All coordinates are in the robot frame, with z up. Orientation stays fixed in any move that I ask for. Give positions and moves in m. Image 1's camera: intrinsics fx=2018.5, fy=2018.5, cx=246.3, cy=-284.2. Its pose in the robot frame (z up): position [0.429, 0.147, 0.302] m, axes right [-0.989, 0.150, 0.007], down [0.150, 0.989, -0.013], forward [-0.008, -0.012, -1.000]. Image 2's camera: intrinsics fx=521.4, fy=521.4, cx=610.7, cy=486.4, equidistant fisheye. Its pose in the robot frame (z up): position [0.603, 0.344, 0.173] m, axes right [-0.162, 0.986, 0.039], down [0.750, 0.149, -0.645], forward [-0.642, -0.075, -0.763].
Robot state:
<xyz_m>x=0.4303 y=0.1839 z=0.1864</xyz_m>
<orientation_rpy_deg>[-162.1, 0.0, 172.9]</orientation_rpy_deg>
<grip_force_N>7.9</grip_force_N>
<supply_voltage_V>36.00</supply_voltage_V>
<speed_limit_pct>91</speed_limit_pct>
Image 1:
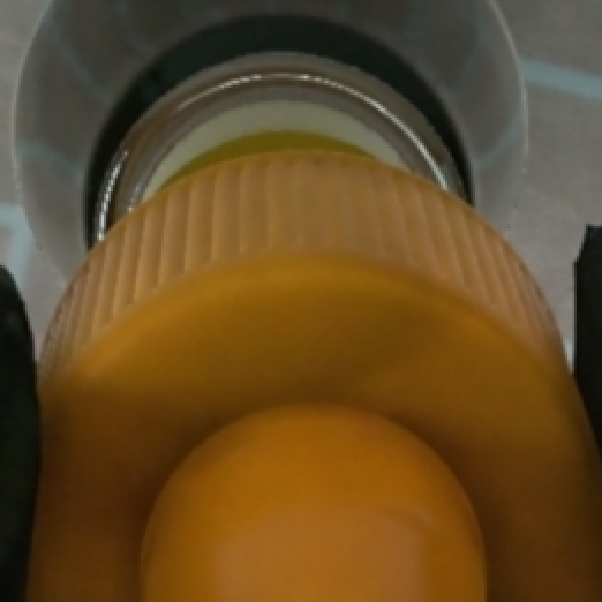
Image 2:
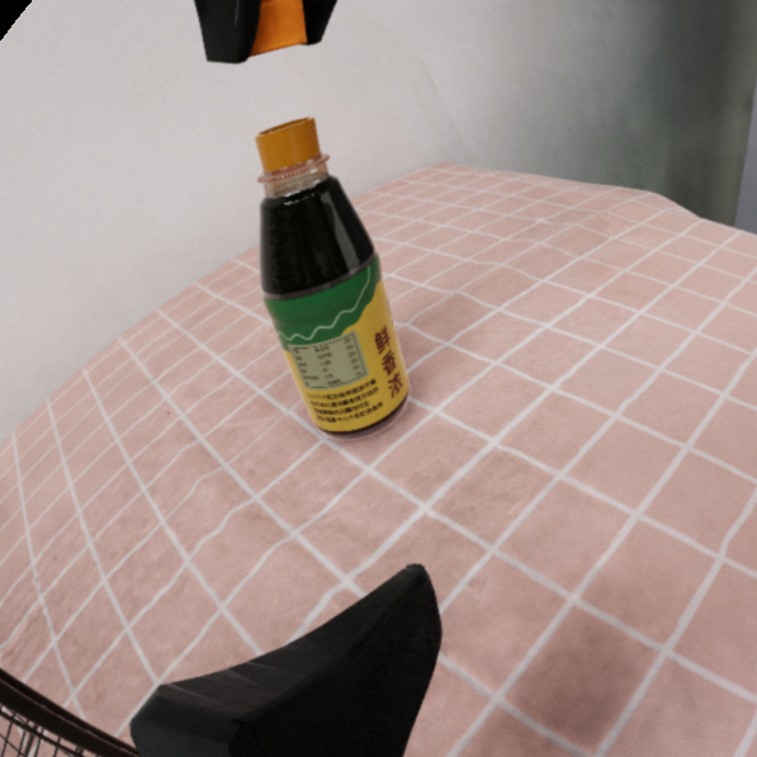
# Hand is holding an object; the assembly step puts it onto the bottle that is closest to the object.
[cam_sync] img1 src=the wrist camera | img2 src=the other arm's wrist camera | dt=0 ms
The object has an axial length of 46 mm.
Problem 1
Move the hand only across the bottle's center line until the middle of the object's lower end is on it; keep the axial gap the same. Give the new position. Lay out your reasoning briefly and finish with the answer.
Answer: Now at x=0.4303 y=0.1839 z=0.1864
Move by x=0.0005 y=0.0025 z=0.0000
x: 0.4303 + 0.0005 = 0.4308
y: 0.1839 + 0.0025 = 0.1864
z: 0.1864 + 0.0000 = 0.1864
Answer: x=0.4308 y=0.1864 z=0.1864
